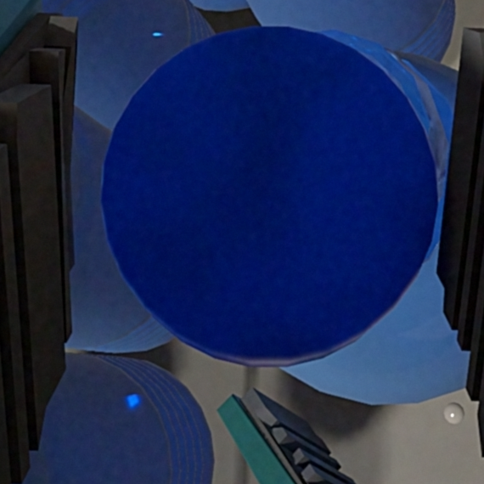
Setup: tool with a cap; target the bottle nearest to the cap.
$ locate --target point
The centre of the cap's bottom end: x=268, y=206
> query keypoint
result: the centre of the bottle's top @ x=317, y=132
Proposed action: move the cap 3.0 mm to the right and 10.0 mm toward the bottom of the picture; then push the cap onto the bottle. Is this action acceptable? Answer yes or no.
No. That move goes the wrong way. Swing the cap's upper end 13° to the left, pivoting on its bottom. Move the cap 3.0 mm to the right and 10.0 mm toward the top of the picture. Then push it straight on.
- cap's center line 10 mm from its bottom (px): x=269, y=187
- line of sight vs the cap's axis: 9°
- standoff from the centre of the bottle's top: 11.3 mm
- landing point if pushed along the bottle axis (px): x=291, y=225
